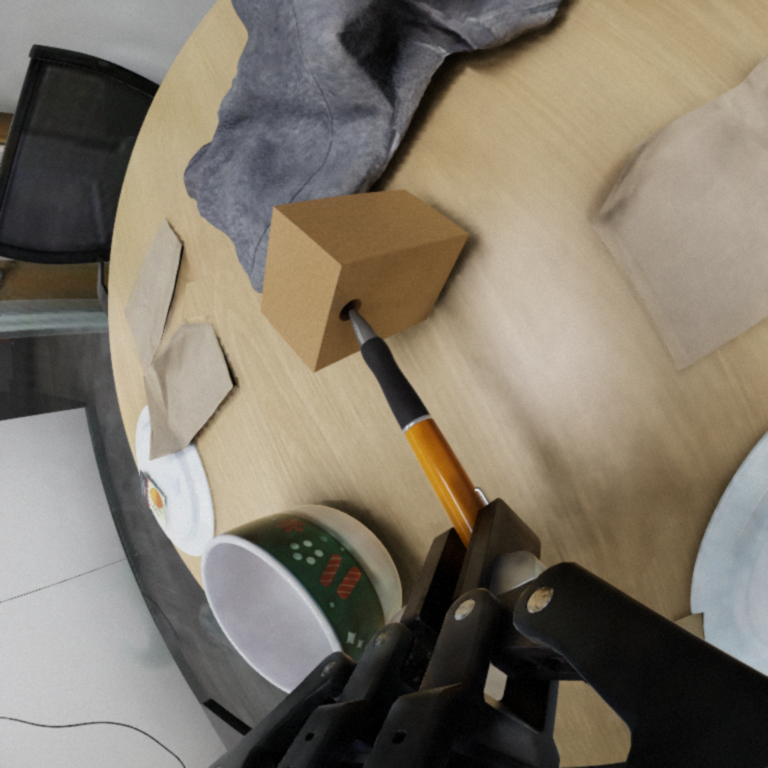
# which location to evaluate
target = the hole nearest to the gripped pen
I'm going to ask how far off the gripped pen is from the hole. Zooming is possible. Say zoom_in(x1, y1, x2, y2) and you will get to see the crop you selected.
zoom_in(310, 270, 430, 390)
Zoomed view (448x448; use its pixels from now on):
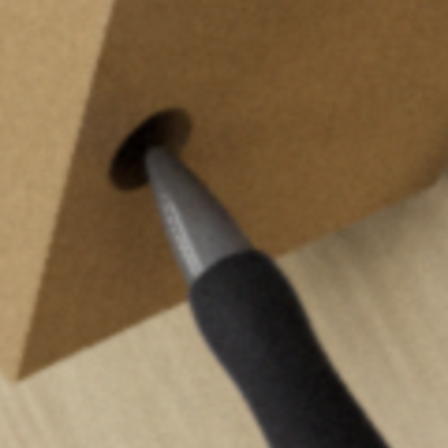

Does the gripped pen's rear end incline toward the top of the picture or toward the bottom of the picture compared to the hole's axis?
Down

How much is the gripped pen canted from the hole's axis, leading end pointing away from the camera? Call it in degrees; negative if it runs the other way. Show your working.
If it were straight, the gripped pen would be seen about 61° from end-on
It's seen about 55° from end-on
Its rear end leans 61 - 55 = 6° nearer to the camera, so its leading end points further from the camera
Final answer: 6
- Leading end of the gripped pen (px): x=155, y=152
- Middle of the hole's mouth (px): x=150, y=150
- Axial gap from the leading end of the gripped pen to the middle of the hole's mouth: 0.4 mm
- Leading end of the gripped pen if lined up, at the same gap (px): x=153, y=152
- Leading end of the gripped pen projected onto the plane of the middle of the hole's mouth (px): x=152, y=149
